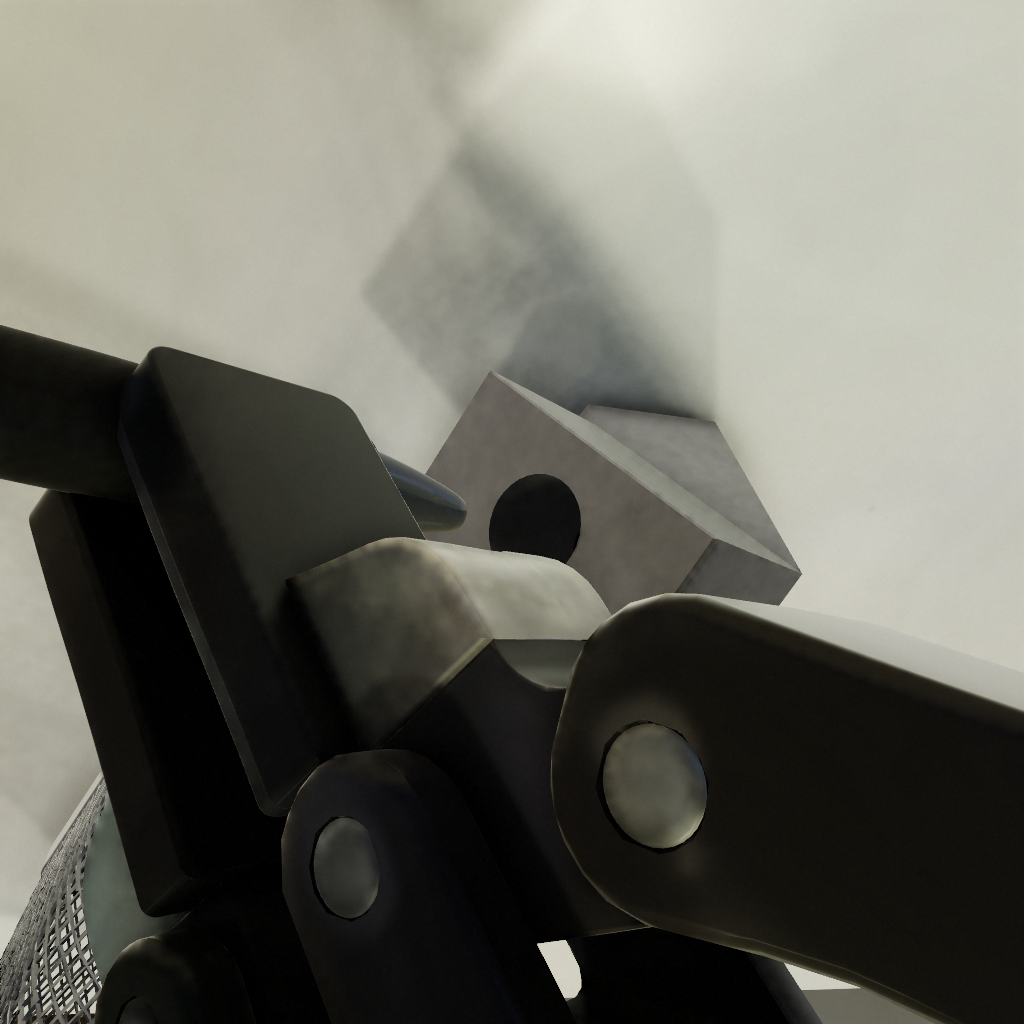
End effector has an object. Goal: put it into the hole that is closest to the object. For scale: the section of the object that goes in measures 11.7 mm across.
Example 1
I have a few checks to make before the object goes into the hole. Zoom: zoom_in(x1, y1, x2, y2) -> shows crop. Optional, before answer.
zoom_in(380, 320, 860, 800)
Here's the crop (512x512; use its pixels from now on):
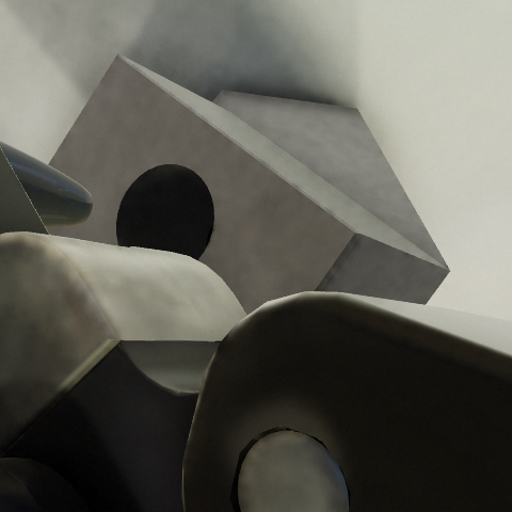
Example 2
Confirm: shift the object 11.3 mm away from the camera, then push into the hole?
Not yet. Tilt the object's tail end 4.2° toward the camera, pivoting on its leading end. Then make that move, and slide it straight in.
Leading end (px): (80, 206)
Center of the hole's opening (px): (163, 221)
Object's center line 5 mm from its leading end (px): (48, 198)
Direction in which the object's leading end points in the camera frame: [0.62, 0.18, 0.76]
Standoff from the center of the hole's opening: 32.1 mm
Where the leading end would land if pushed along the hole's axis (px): (226, 250)
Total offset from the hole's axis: 11.3 mm
